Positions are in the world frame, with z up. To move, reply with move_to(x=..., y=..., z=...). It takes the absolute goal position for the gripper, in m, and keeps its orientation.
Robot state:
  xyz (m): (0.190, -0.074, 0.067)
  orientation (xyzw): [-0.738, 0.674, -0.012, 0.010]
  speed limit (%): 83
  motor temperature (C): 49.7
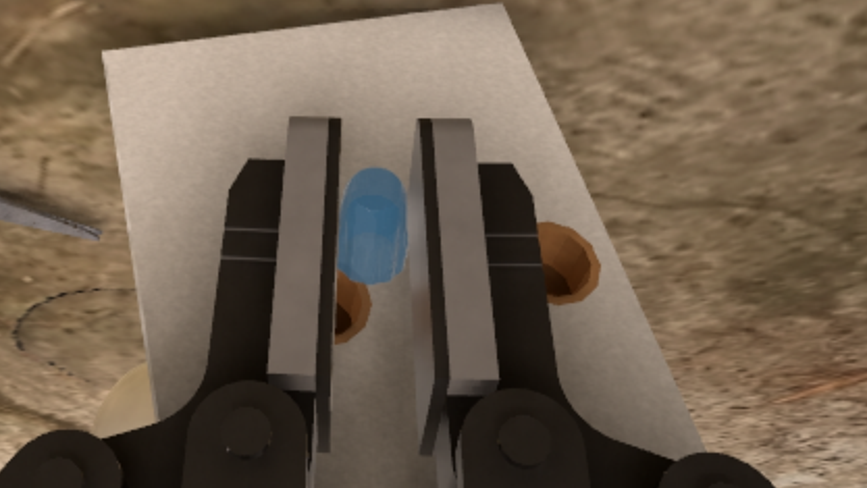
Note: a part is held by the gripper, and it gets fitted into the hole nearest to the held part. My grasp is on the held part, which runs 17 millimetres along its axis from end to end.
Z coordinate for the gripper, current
0.067 m
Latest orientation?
[-0.738, 0.674, -0.012, 0.010]
